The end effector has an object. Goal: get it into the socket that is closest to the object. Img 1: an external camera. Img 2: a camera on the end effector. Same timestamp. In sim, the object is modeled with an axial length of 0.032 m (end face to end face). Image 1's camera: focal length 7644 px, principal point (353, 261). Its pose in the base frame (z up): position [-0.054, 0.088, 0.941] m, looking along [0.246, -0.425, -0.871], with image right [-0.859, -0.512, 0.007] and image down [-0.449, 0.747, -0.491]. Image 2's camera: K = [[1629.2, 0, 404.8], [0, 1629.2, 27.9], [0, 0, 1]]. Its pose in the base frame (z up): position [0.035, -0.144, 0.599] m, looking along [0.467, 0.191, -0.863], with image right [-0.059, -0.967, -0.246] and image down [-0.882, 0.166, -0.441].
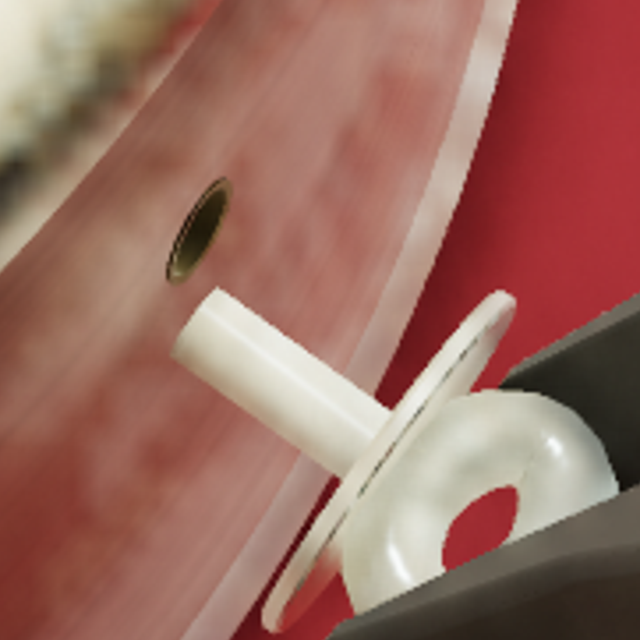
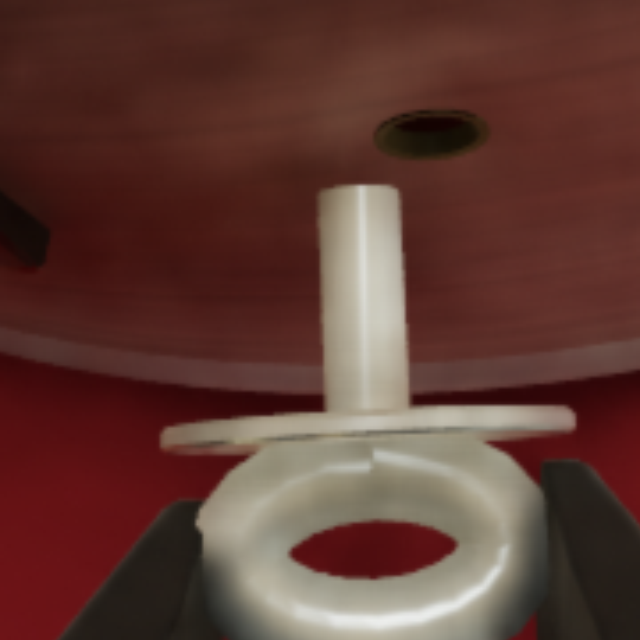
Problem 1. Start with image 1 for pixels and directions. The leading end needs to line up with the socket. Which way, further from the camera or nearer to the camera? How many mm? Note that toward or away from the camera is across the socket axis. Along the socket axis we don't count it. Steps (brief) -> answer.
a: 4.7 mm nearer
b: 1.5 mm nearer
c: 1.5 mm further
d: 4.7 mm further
Image 1: leading end at (193, 321), socket at (202, 233)
Image 2: leading end at (358, 192), socket at (431, 138)
Let g be the gap along the axis, d the offset away from image 1's camera, and s the offset downward in image 1
s ≈ 5.5 mm
In image 1 it looks 2.2 mm out along the axis: 0.97 g + 0.26 d = 2.2
In image 2 it looks -5.3 mm across the axis (right is positive): 0.6 d - 0.8 s = -5.3
Solving: g = 2.7 mm, d = -1.5 mm
Answer: c
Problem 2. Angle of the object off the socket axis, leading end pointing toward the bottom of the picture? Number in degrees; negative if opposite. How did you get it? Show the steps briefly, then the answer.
Leading end at (193, 321)
20 mm back along its center line: (438, 498)
If it were straight, that would be at (454, 460)
The difference has a component of 41.4 px toward the bottom of the picture
At about 15.22 px/mm, that's 41.4 / 15.22 = 2.7 mm
Its rear end leans asin(2.7 / 20) = 8° that way, so its leading end points toward the top of the picture
Answer: -8
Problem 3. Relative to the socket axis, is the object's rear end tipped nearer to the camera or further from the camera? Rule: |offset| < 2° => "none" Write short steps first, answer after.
If it were straight, the object would be seen about 75° from end-on
It's seen about 84° from end-on
Its rear end leans 84 - 75 = 9° further from the camera, so its leading end points nearer to the camera
Answer: further
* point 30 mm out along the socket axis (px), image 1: (593, 439)
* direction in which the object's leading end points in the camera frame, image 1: [-0.81, -0.58, 0.09]
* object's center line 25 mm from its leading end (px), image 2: (375, 575)
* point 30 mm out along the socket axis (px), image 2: (465, 597)
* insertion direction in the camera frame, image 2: [-0.06, -0.88, 0.46]
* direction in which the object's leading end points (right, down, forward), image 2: [-0.05, -0.96, 0.27]
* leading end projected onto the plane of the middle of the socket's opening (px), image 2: (356, 155)
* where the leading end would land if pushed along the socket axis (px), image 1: (158, 303)
